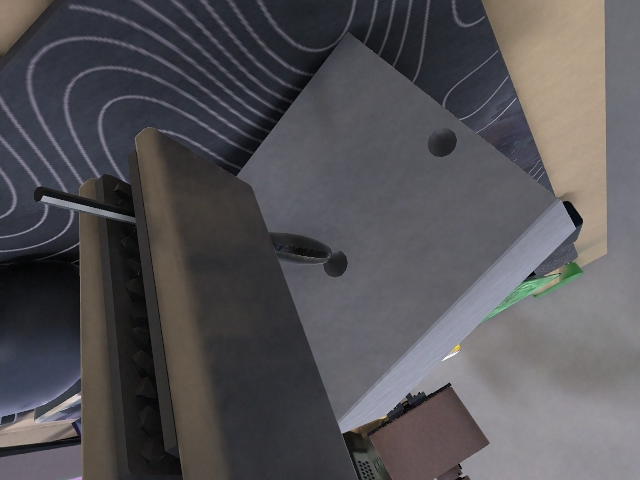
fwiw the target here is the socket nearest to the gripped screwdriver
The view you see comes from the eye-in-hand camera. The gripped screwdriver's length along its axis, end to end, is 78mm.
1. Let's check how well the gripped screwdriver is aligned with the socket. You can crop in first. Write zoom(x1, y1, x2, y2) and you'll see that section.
zoom(240, 190, 380, 330)
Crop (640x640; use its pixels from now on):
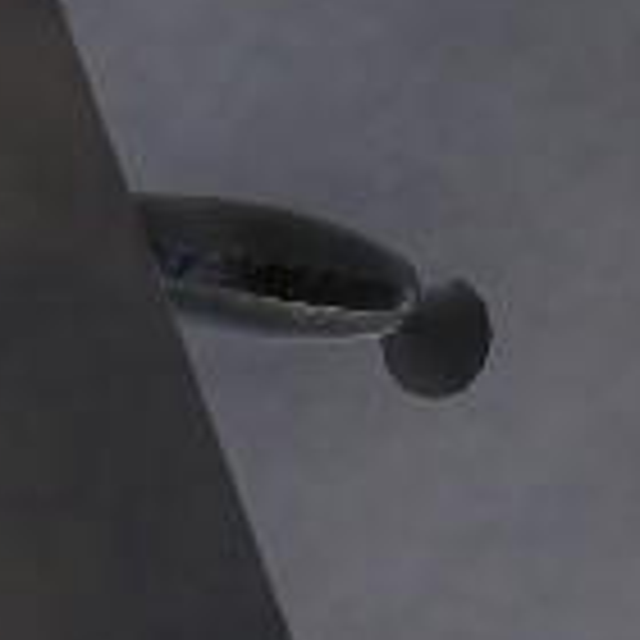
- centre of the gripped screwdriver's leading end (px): [382, 292]
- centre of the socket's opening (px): [435, 336]
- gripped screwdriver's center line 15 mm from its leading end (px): [241, 265]
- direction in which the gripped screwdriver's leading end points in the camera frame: [0.49, 0.11, 0.86]
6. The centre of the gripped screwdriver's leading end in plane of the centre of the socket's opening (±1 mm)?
no
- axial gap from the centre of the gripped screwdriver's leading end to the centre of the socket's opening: 13 mm
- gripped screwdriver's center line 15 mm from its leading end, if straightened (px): [239, 262]
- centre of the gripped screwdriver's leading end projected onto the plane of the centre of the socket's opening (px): [483, 314]
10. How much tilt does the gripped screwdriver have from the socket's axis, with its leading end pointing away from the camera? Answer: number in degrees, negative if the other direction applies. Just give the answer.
0
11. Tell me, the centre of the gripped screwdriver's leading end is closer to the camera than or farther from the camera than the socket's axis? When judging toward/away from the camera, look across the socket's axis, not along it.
closer
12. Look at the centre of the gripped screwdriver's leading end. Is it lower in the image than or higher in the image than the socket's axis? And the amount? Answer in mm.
2 mm higher
